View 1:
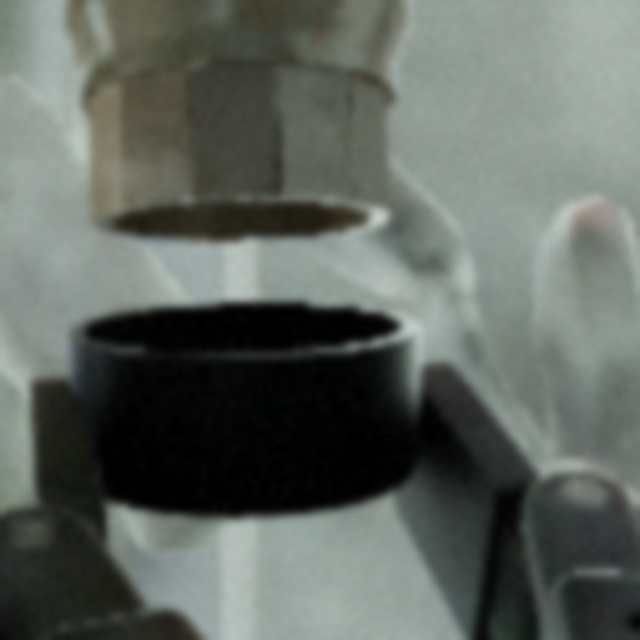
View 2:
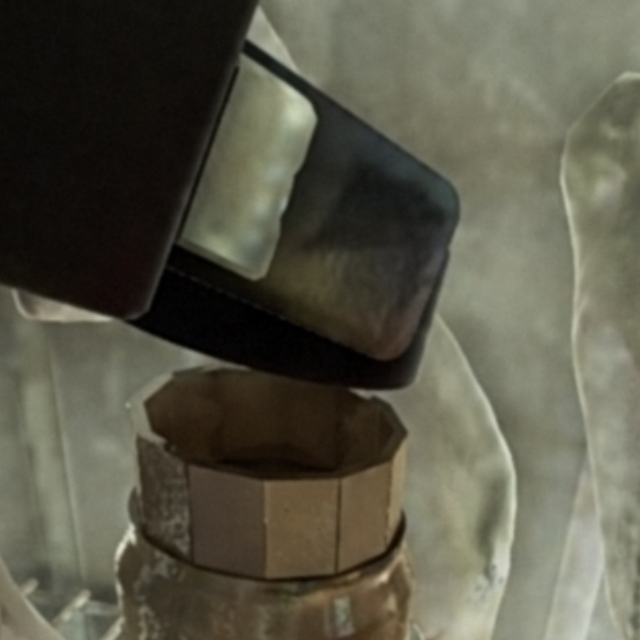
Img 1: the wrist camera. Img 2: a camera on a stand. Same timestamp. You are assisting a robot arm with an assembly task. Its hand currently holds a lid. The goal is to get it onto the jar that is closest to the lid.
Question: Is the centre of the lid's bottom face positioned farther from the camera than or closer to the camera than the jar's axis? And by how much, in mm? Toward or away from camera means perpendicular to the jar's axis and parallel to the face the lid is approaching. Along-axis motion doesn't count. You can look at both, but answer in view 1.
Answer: closer, 3 mm
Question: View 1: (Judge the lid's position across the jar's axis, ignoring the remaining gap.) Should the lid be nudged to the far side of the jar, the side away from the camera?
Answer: Yes
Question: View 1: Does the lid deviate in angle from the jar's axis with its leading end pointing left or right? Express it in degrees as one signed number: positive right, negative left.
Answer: 0
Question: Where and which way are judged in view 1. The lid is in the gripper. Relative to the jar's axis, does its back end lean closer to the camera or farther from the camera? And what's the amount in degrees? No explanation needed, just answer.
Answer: farther, 12°
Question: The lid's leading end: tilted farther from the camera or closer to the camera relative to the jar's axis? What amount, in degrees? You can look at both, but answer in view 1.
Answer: closer, 12°
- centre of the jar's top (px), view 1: [241, 223]
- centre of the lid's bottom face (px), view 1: [243, 325]
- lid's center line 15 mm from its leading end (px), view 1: [244, 441]
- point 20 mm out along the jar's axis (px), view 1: [243, 379]
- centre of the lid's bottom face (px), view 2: [258, 329]
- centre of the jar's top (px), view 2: [273, 415]
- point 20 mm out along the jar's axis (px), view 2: [274, 278]
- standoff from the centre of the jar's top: 13 mm
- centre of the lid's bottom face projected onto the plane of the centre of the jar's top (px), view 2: [258, 419]
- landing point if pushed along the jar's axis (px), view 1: [241, 220]
